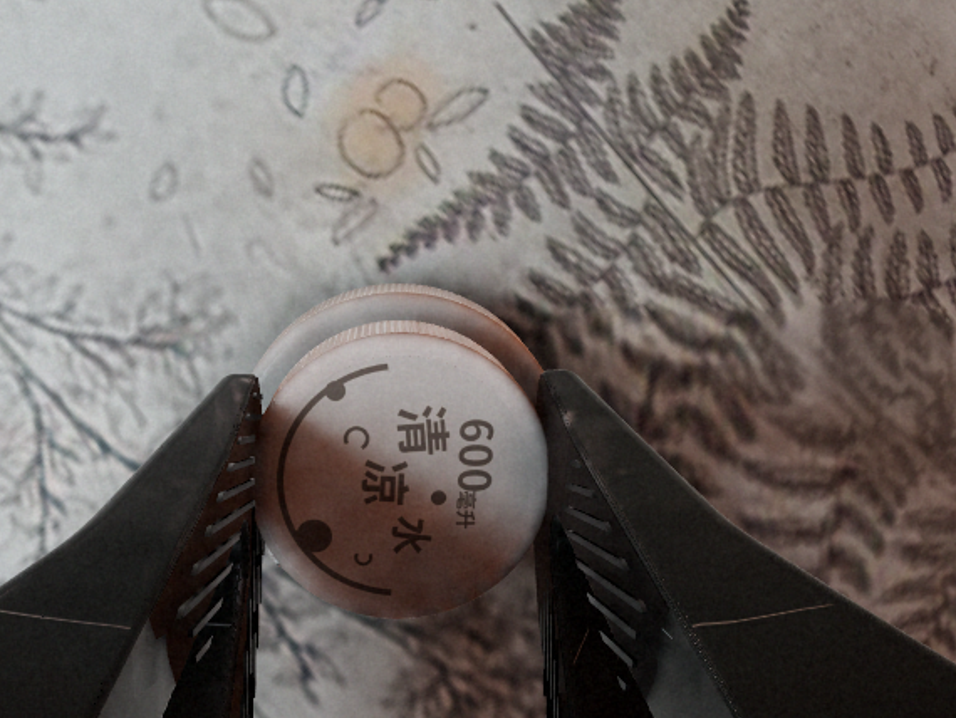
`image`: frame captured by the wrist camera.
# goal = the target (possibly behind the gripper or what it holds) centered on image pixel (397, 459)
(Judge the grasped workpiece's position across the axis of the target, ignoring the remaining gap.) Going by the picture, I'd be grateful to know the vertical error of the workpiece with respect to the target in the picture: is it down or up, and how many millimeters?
Up, 1.9 mm
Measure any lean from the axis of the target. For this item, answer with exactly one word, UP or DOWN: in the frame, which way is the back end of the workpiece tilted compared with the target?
UP
